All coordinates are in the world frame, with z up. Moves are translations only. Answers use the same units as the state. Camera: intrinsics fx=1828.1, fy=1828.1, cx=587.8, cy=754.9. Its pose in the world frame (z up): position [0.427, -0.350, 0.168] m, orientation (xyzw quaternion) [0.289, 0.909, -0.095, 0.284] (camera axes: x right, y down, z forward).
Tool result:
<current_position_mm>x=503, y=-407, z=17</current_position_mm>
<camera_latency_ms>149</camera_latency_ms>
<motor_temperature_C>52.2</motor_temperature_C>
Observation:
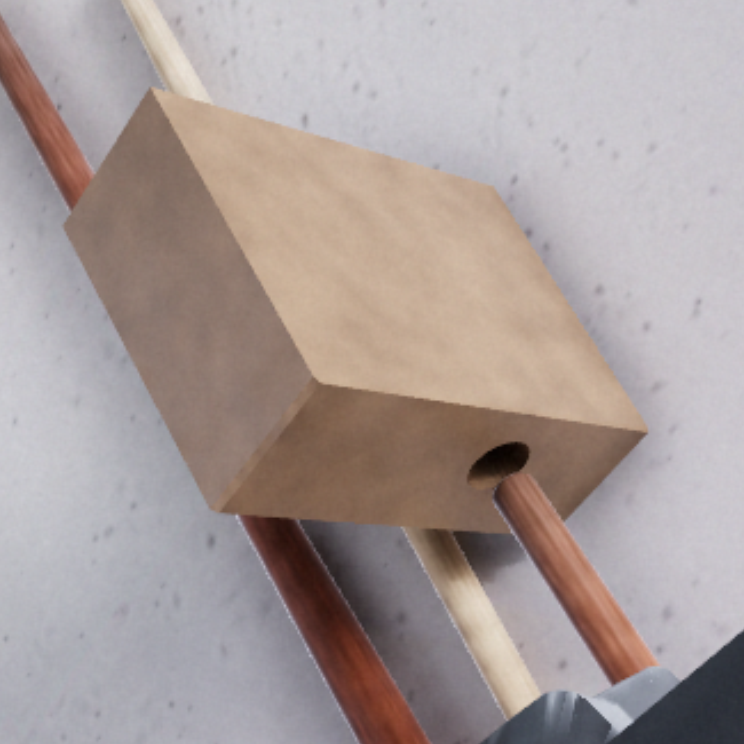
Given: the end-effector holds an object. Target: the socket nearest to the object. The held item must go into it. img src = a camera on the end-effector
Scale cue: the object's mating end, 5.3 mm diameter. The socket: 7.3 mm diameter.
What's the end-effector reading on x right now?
503
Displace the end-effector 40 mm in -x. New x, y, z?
x=463, y=-407, z=17
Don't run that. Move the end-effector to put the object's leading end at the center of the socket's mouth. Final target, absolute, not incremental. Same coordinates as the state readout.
x=503, y=-409, z=17
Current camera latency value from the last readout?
149 ms
